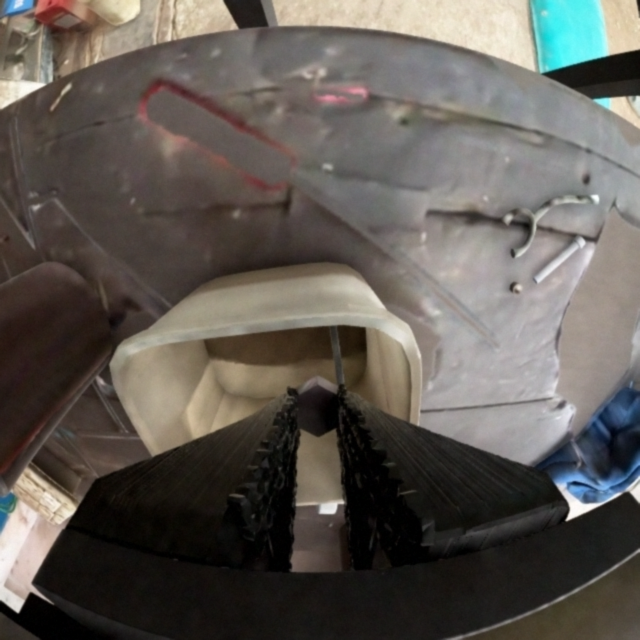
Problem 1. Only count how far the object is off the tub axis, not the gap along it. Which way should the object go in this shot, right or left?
It should go left.
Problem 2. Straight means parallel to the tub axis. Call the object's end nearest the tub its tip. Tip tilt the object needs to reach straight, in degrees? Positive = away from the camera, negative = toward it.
-18°
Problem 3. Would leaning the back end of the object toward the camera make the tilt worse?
Yes
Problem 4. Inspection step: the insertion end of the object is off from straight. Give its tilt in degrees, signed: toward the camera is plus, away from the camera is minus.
-18°
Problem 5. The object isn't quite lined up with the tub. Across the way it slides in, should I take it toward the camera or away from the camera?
away
